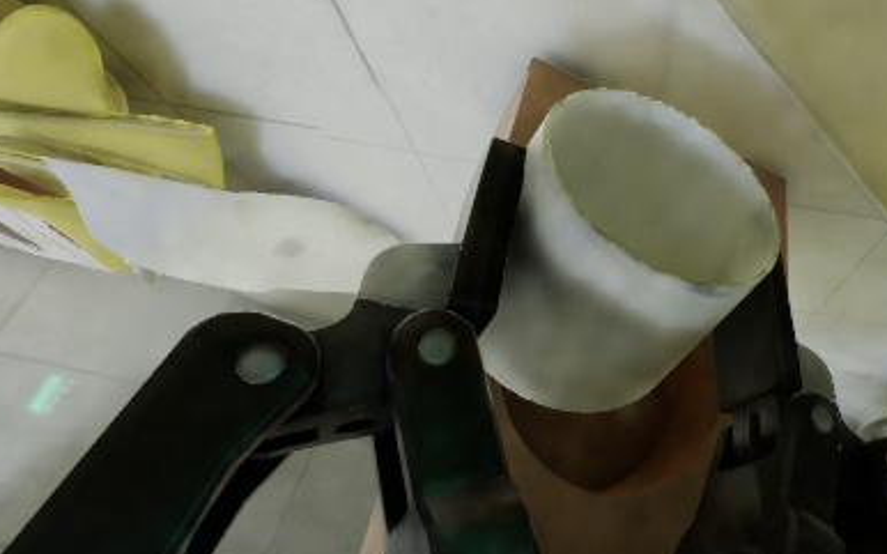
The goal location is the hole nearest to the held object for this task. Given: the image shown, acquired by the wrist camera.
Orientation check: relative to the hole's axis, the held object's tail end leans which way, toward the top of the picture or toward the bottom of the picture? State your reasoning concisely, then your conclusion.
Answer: Leading end at [569, 307]
50 mm back along its center line: [666, 191]
If it were straight, that would be at [669, 237]
The difference has a component of 45.2 px toward the top of the picture
At about 5.08 px/mm, that's 45.2 / 5.08 = 8.9 mm
Its tail end leans asin(8.9 / 50) = 10° that way, so its leading end points toward the bottom of the picture
Answer: Up

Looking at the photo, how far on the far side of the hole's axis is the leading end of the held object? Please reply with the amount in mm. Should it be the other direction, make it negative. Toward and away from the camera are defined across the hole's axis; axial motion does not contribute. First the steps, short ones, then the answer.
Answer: Leading end at [569, 307], hole at [621, 372]
Gap along the axis ≈ 6.9 mm
Pushed straight in, it lands at [560, 314]
Its miss has a component of 29.7 px to the near side
Scale that way ≈ 3.31 px/mm
Offset = 29.7 / 3.31 = 9.0 mm
Answer: -9.0

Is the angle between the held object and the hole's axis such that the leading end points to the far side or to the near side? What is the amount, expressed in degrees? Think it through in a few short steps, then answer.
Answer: Leading end at [569, 307]
50 mm back along its center line: [666, 191]
If it were straight, that would be at [669, 237]
The difference has a component of 23.1 px to the far side
At about 3.94 px/mm, that's 23.1 / 3.94 = 5.9 mm
Its tail end leans asin(5.9 / 50) = 7° that way, so its leading end points to the near side
Answer: Near side, 7°

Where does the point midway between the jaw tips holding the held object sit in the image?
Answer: [628, 204]

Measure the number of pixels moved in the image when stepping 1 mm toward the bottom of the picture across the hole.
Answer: 3.6

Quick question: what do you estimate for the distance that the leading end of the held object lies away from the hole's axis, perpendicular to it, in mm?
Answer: 23.6 mm
